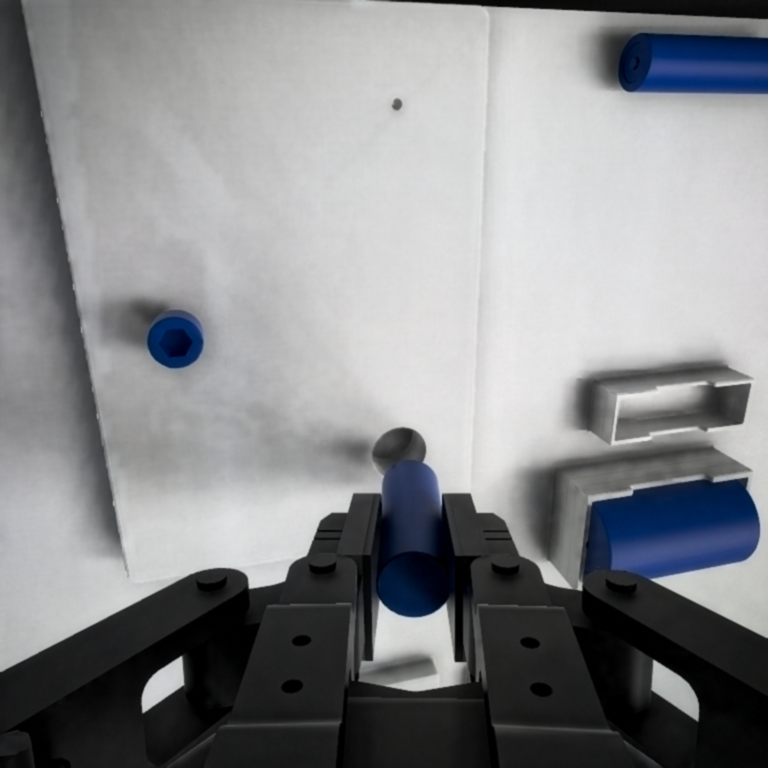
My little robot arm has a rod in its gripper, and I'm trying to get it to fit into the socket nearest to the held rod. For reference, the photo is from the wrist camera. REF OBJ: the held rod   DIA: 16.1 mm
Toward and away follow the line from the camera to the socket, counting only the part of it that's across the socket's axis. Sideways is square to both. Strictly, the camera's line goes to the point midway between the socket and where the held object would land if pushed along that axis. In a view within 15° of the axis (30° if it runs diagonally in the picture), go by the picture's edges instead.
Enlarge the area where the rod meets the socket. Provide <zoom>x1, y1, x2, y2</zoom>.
<zoom>310, 390, 570, 650</zoom>
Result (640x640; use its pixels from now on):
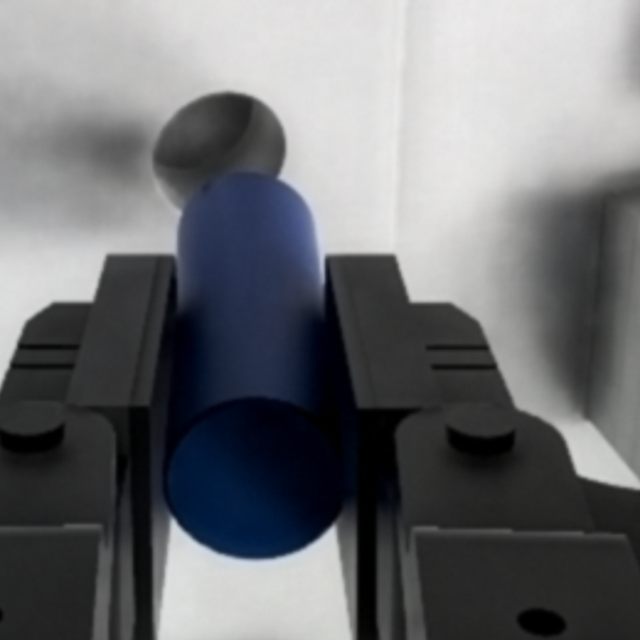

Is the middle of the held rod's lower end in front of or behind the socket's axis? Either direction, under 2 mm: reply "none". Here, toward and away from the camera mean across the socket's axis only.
Behind

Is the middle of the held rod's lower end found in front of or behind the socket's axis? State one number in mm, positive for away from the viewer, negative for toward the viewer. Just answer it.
+3.7
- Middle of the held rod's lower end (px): [246, 234]
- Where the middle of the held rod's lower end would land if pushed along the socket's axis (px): [218, 187]
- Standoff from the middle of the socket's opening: 12.1 mm
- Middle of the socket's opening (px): [219, 156]
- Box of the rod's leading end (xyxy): [177, 170, 315, 297]
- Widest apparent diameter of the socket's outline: 138 px
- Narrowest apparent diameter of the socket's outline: 118 px

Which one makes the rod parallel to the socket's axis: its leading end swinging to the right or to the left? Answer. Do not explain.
Left

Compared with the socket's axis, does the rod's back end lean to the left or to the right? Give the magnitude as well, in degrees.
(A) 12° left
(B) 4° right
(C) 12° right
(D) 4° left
A
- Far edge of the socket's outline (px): [250, 206]
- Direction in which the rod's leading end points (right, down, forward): [0.03, -0.28, 0.96]

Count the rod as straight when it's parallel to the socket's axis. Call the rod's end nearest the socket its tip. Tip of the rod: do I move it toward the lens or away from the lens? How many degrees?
Toward the lens, 11°

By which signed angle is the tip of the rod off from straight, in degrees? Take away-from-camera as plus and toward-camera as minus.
+11°
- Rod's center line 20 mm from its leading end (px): [249, 317]
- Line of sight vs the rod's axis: 25°
